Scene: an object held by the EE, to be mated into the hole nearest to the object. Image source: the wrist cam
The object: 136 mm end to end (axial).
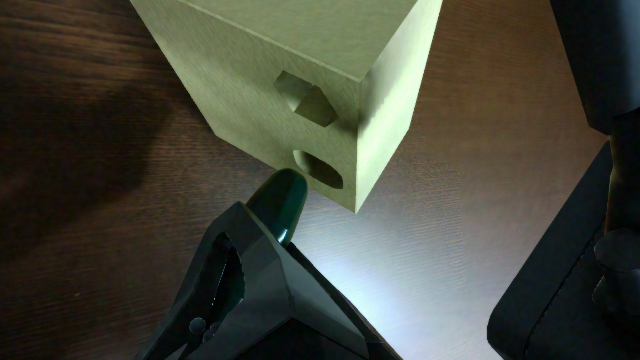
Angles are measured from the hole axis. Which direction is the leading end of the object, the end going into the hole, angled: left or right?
left

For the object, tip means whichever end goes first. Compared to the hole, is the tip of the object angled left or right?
Left.

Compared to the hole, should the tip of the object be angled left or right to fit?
Right.

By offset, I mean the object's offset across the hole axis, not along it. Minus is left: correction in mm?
6.1 mm

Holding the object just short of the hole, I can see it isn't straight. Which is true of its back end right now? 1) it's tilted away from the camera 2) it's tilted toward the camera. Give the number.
2

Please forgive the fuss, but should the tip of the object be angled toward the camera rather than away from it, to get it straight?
Yes

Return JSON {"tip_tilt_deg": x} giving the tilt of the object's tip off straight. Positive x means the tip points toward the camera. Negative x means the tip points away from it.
{"tip_tilt_deg": -5}

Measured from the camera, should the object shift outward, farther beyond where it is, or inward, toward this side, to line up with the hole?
Inward

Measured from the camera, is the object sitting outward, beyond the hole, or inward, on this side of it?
Outward
